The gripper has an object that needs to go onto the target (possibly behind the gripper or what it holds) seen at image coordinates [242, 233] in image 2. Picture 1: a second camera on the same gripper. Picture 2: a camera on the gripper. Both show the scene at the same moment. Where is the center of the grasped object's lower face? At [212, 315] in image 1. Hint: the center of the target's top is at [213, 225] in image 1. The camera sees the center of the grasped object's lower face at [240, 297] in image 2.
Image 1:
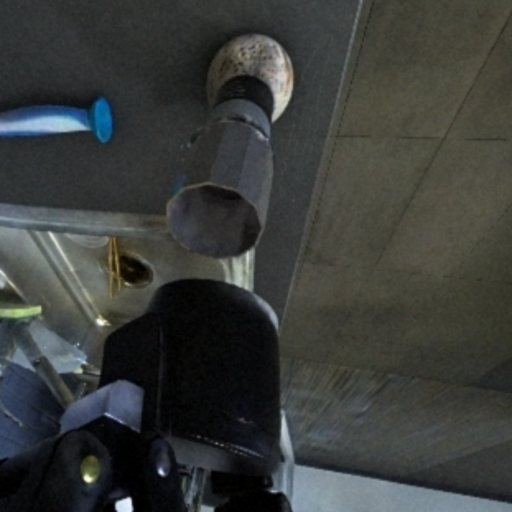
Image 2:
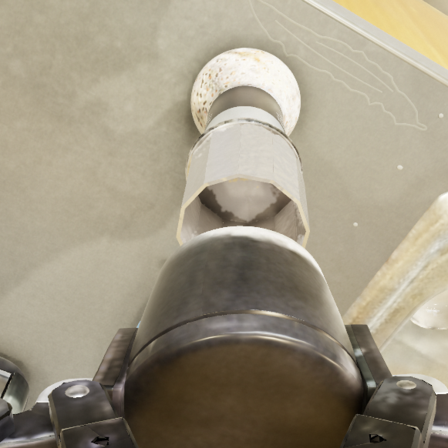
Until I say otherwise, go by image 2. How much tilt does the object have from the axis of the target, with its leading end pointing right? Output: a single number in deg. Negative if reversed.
-1
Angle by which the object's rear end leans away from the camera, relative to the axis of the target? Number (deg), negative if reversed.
1
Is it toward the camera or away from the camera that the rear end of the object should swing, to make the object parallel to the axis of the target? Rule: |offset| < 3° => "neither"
neither
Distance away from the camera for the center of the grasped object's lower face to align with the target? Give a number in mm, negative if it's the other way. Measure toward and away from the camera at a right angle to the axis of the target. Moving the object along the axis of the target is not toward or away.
11
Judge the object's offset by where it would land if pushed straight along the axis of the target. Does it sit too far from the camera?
No.
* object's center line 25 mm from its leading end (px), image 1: [199, 375]
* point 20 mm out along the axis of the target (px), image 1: [205, 255]
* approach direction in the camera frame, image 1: [0.23, -0.82, 0.52]
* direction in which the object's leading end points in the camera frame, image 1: [0.22, -0.84, 0.50]
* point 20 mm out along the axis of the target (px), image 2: [241, 263]
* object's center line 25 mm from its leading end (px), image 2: [240, 355]
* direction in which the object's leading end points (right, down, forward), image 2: [0.00, -0.54, 0.84]
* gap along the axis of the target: 55 mm
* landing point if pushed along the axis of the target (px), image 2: [244, 207]
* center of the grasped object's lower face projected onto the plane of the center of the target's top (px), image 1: [233, 219]
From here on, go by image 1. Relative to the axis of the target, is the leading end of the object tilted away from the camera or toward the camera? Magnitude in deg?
toward, 1°
